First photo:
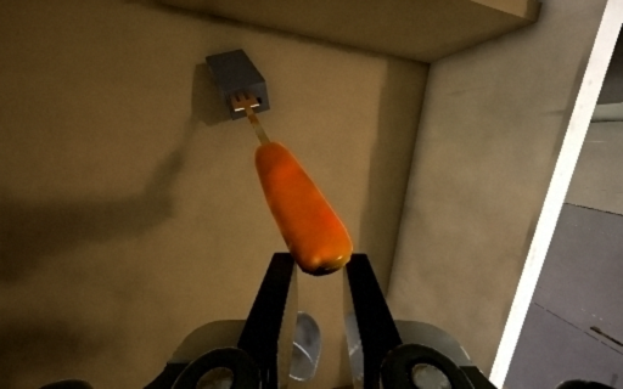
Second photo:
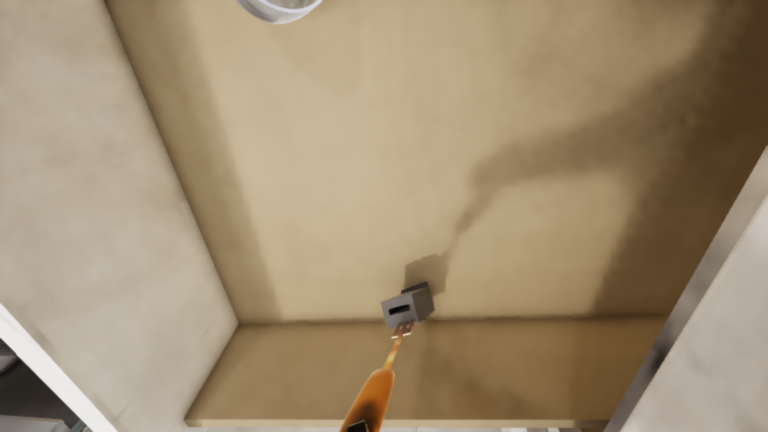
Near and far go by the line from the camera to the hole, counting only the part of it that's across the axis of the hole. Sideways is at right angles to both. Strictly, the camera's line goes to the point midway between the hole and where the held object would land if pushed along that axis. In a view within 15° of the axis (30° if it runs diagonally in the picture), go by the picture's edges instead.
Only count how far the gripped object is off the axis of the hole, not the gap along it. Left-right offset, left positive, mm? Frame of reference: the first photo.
2 mm
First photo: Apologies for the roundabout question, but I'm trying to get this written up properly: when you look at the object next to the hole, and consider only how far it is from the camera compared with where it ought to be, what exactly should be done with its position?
Move it farther from the camera
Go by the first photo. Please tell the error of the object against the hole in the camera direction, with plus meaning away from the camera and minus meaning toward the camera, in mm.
-11 mm
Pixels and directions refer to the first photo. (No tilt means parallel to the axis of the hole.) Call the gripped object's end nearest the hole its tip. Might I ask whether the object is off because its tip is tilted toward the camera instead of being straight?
No
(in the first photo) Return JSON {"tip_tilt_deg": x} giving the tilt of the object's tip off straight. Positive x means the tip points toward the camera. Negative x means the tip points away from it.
{"tip_tilt_deg": -14}
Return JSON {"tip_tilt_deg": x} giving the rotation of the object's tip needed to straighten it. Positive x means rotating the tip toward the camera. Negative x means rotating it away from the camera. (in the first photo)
{"tip_tilt_deg": 14}
